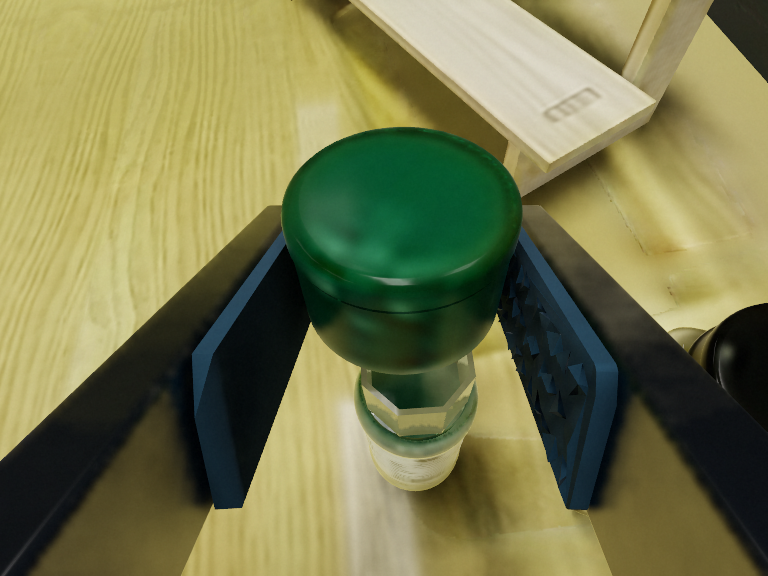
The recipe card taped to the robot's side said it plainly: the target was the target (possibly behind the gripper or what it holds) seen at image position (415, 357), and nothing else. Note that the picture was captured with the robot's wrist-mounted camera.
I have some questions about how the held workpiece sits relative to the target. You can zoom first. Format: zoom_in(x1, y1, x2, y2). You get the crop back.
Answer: zoom_in(220, 60, 580, 420)
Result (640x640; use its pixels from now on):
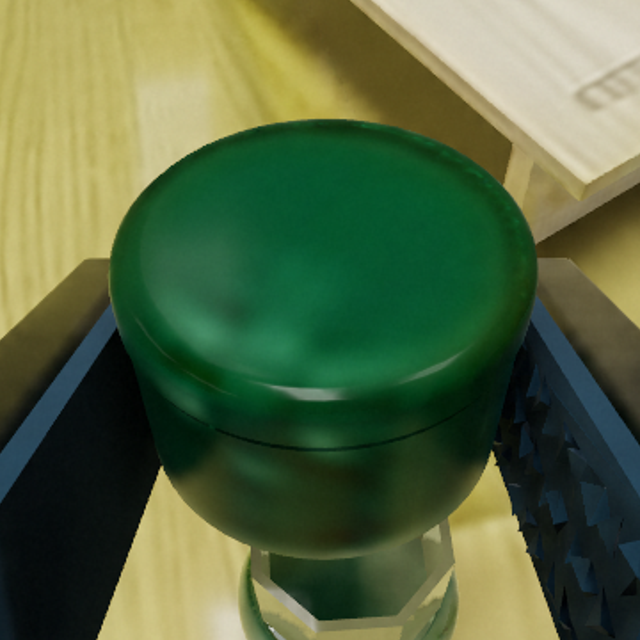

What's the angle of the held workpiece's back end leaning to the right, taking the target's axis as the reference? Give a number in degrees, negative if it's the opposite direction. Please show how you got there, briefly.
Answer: Lower end at (323, 410)
20 mm back along its center line: (321, 264)
If it were straight, that would be at (320, 290)
The difference has a component of 0.7 px to the right
At about 12.07 px/mm, that's 0.7 / 12.07 = 0.1 mm
Its back end leans asin(0.1 / 20) = 0° that way
=> 0

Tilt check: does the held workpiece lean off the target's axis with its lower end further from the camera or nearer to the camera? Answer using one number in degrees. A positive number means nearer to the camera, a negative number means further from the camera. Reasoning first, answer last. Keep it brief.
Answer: If it were straight, the held workpiece would be seen about 30° from end-on
It's seen about 37° from end-on
Its back end leans 37 - 30 = 7° further from the camera, so its lower end points nearer to the camera
=> +7
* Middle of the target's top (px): (348, 529)
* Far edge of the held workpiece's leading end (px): (325, 290)
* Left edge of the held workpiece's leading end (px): (155, 409)
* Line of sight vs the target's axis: 22°
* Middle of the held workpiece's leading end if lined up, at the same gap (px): (352, 408)
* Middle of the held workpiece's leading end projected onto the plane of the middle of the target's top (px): (326, 531)
